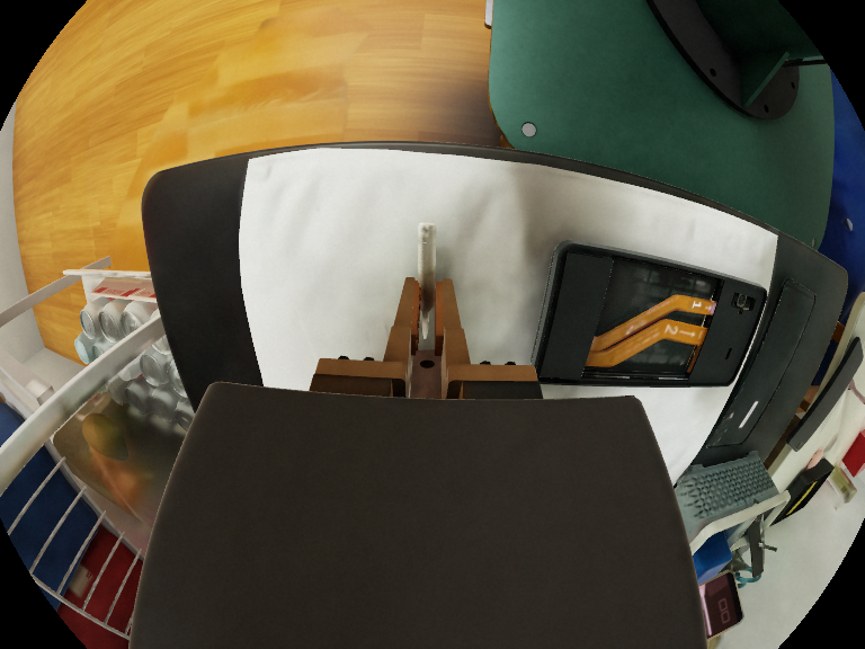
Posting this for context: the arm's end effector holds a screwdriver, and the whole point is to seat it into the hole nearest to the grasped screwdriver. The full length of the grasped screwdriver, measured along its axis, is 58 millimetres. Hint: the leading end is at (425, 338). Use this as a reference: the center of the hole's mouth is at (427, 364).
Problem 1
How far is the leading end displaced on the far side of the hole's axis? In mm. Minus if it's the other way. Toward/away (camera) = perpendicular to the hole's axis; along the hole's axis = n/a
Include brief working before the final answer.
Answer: Leading end at (425, 338), hole at (427, 364)
Gap along the axis ≈ 9.1 mm
Pushed straight in, it lands at (427, 349)
Its miss has a component of 14.5 px farther from the camera
Scale that way ≈ 1.61 px/mm
Offset = 14.5 / 1.61 = 9.0 mm
So: 9.0

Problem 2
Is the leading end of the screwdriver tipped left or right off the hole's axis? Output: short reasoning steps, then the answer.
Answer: Leading end at (425, 338)
50 mm back along its center line: (427, 241)
If it were straight, that would be at (409, 259)
The difference has a component of 21.5 px right
At about 2.48 px/mm, that's 21.5 / 2.48 = 8.7 mm
Its rear end leans asin(8.7 / 50) = 10° that way, so its leading end points left
So: left

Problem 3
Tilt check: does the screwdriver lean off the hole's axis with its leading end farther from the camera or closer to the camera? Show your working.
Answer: If it were straight, the screwdriver would be seen about 38° from end-on
It's seen about 55° from end-on
Its rear end leans 55 - 38 = 17° farther from the camera, so its leading end points closer to the camera
So: closer
